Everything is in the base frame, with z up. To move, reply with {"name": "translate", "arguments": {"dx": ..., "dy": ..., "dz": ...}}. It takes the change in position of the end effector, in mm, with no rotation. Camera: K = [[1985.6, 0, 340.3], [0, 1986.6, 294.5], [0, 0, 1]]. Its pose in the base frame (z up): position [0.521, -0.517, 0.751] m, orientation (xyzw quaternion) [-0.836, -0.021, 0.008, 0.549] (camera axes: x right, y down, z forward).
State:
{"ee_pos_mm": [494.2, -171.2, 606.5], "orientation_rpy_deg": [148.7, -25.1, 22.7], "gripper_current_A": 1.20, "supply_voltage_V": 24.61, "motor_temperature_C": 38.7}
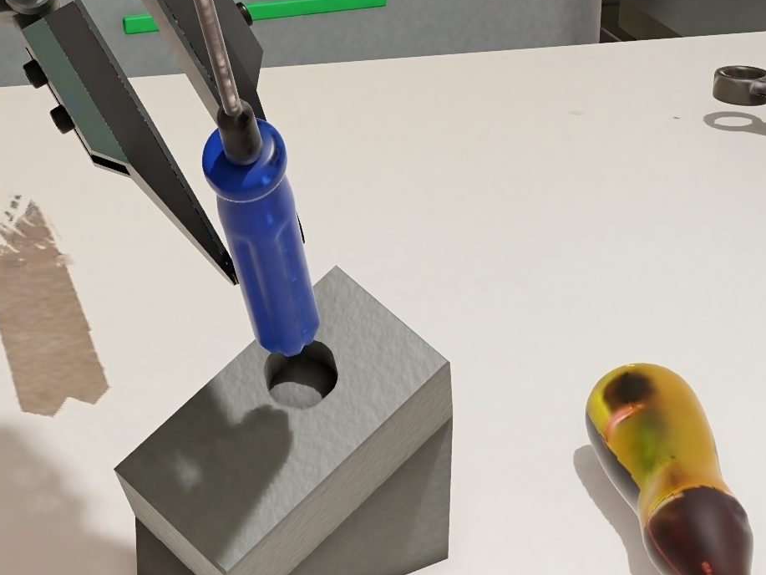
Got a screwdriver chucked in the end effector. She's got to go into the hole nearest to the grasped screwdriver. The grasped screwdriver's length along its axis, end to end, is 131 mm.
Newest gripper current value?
1.20 A
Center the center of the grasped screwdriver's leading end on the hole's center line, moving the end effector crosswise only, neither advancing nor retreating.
{"name": "translate", "arguments": {"dx": 0.4, "dy": 0.5, "dz": 0.5}}
